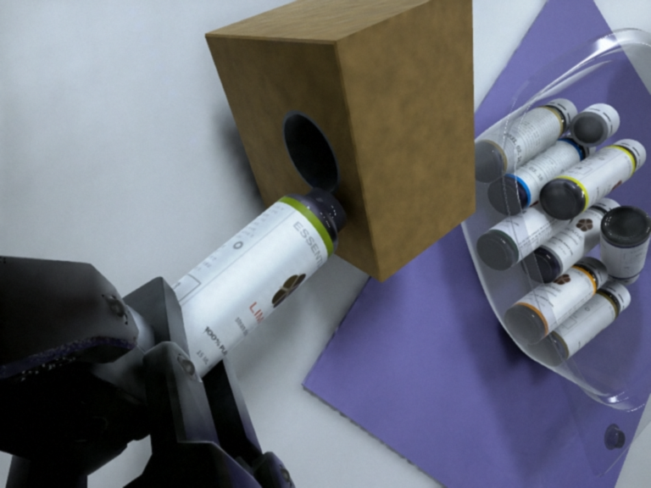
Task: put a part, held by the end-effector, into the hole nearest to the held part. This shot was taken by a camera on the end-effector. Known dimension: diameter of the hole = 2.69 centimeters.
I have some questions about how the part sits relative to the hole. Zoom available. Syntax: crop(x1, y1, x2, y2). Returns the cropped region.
crop(70, 50, 430, 410)
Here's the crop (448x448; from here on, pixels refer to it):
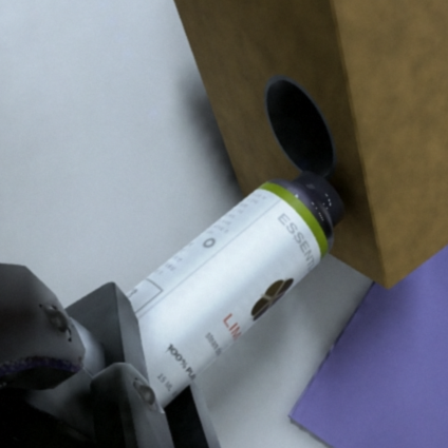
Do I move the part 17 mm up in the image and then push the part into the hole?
No. Tilt the part's rear end 8° up in the image, pivoting on its leading end. Then make that move, and guide it straight in.
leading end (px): x=321, y=196
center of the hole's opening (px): x=298, y=130
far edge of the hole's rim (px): x=280, y=144
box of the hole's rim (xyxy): [266, 79, 333, 177]
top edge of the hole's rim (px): x=271, y=83
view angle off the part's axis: 63°
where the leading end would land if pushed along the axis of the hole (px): x=333, y=189
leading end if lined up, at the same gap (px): x=286, y=137
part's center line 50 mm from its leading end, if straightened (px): x=147, y=304
